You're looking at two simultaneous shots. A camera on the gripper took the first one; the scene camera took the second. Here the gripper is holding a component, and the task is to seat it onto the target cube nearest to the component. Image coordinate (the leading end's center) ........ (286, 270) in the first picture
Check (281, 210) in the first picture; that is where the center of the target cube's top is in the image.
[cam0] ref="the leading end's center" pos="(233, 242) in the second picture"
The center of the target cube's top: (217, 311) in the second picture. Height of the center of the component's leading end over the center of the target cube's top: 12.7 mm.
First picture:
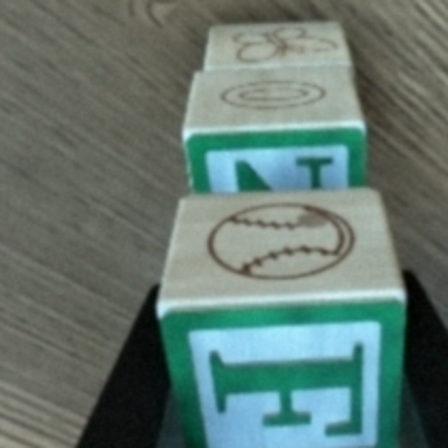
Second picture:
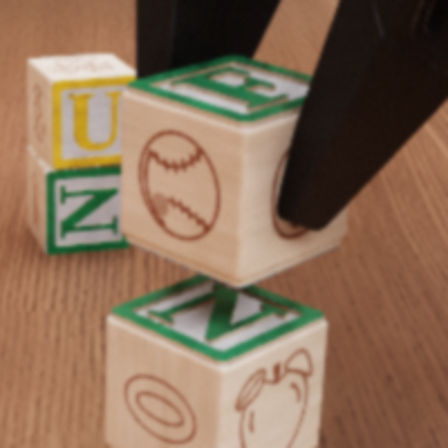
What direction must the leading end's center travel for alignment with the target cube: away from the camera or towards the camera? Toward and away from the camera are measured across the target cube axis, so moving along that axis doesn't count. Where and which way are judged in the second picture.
towards
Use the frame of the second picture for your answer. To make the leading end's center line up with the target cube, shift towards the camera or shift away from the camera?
towards
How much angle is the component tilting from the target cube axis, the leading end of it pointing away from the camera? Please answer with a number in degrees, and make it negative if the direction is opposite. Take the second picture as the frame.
2
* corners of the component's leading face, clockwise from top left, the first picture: (182, 192), (377, 185), (374, 335), (206, 344)
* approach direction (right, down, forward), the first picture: [-0.12, -0.62, 0.78]
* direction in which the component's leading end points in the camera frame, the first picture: [-0.10, -0.60, 0.79]
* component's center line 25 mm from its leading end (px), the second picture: (238, 111)
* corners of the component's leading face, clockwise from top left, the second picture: (120, 240), (228, 200), (345, 244), (238, 290)
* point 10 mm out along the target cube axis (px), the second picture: (219, 261)
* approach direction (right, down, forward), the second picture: [-0.02, 0.93, 0.38]
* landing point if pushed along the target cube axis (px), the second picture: (230, 305)
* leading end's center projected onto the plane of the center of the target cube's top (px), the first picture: (284, 228)
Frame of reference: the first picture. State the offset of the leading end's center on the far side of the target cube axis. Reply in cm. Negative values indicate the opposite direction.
0.37
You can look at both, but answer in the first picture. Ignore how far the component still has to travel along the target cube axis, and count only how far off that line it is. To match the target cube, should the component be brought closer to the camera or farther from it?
Closer
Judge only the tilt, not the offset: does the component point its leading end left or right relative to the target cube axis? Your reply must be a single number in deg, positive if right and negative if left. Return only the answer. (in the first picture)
1
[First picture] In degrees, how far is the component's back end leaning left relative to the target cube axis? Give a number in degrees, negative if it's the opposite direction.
1
